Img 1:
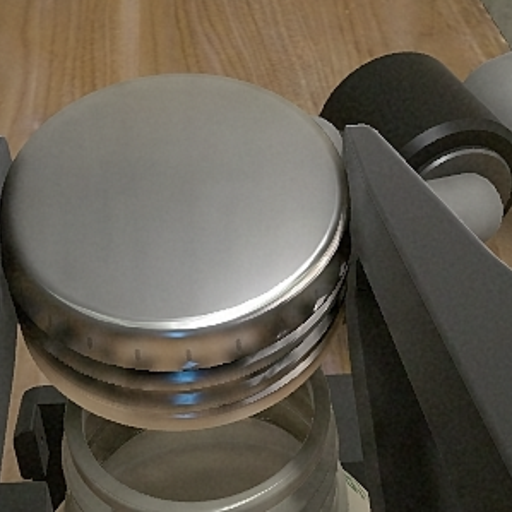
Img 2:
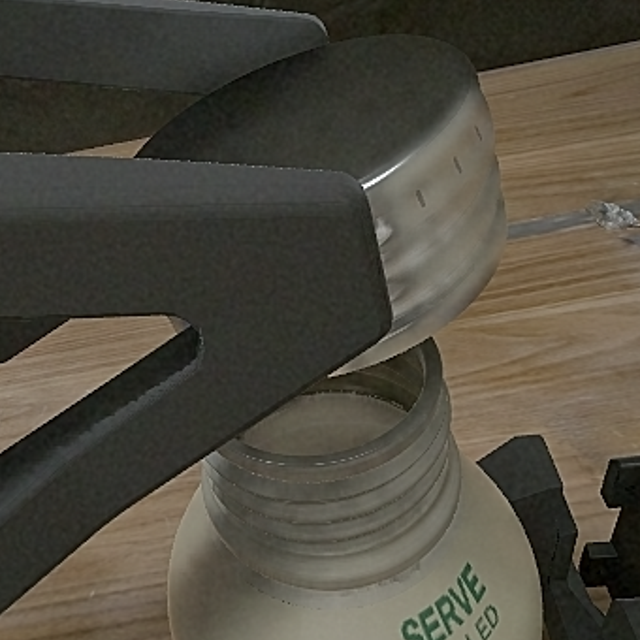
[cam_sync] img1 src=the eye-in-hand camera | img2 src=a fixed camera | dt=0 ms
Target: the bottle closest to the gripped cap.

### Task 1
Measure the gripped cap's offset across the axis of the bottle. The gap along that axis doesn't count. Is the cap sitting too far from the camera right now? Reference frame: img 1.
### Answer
Yes
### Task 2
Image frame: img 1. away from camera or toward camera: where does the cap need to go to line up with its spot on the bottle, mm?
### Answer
toward camera, 3.8 mm
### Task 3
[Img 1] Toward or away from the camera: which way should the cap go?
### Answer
Toward the camera
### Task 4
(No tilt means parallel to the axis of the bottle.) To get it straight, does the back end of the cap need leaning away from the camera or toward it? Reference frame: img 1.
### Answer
Away from the camera
